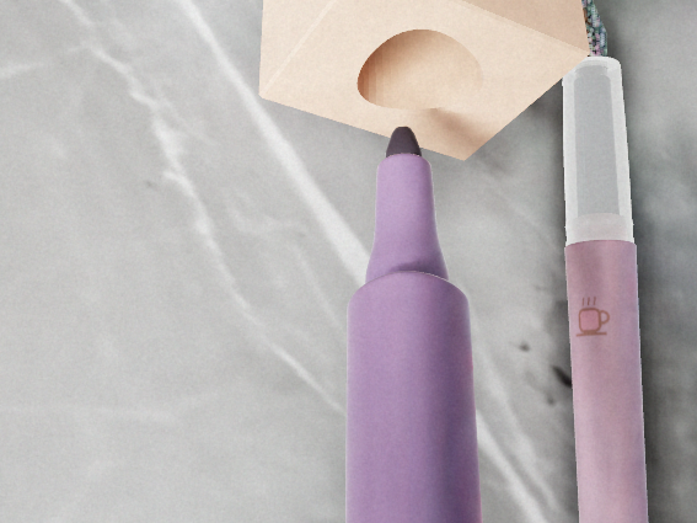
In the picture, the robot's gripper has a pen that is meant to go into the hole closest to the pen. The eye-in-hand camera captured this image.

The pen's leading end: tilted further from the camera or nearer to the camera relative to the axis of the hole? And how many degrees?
0°

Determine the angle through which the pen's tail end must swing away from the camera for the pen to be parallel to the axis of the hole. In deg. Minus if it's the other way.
0

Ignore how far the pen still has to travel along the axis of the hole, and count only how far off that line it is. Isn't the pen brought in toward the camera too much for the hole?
No

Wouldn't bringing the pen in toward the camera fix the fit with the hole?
Yes

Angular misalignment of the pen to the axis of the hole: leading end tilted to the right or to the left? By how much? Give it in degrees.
right, 1°

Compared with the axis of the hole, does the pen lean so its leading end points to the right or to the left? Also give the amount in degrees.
right, 1°

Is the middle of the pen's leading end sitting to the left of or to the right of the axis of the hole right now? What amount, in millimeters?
left, 2.6 mm

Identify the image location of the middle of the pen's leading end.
(403, 124)

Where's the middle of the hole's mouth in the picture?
(420, 74)

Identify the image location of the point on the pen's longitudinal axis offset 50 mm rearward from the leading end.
(413, 490)

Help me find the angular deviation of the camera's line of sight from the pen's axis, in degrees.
55°

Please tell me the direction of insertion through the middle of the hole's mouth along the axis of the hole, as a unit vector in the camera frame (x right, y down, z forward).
[-0.04, -0.88, 0.48]

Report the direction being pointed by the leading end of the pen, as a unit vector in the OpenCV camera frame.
[-0.02, -0.88, 0.48]

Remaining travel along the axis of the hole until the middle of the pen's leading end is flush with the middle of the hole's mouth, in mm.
5.7 mm

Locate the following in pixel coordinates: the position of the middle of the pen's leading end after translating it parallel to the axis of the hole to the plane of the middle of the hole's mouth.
(402, 91)

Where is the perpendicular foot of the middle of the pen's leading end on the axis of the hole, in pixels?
(421, 108)

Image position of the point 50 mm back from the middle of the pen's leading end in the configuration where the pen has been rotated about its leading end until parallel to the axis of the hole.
(419, 489)

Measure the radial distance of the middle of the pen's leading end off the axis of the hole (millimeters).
4.5 mm
